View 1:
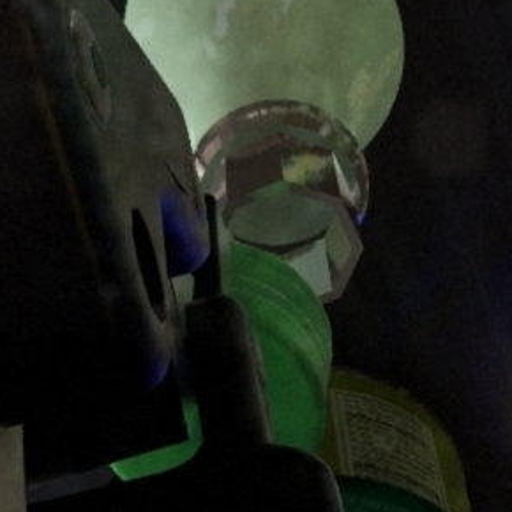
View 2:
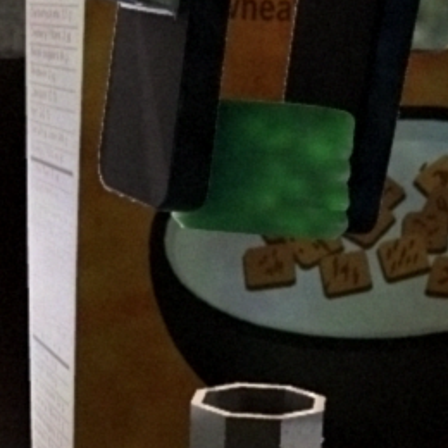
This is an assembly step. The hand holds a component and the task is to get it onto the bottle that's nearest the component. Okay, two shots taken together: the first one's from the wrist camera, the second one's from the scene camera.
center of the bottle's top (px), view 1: (284, 250)
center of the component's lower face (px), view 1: (220, 335)
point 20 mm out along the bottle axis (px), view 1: (293, 332)
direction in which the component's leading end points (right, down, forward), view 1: [0.08, -0.34, 0.94]
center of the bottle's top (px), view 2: (259, 400)
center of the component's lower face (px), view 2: (258, 233)
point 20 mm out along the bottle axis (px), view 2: (264, 264)
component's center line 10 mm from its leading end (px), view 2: (263, 164)
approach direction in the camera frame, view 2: [-0.03, 0.94, 0.33]
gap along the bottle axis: 23.0 mm
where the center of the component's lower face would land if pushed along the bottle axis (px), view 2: (252, 385)
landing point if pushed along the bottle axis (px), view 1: (217, 240)

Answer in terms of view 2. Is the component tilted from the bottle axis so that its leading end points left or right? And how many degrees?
2 degrees left

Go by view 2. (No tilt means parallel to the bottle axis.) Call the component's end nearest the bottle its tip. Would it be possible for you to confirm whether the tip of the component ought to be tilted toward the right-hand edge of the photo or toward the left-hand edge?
It ought to be tilted toward the right-hand edge.

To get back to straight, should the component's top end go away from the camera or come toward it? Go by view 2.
Toward

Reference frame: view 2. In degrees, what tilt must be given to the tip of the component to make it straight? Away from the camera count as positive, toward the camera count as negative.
+7°

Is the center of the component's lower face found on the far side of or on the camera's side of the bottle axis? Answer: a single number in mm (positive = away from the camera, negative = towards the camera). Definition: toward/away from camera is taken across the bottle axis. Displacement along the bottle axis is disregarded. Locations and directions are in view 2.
8.8

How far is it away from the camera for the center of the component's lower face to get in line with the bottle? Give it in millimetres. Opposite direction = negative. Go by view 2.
-8.8

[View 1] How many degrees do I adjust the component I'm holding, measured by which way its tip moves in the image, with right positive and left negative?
-6°

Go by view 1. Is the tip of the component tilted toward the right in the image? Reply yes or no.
yes
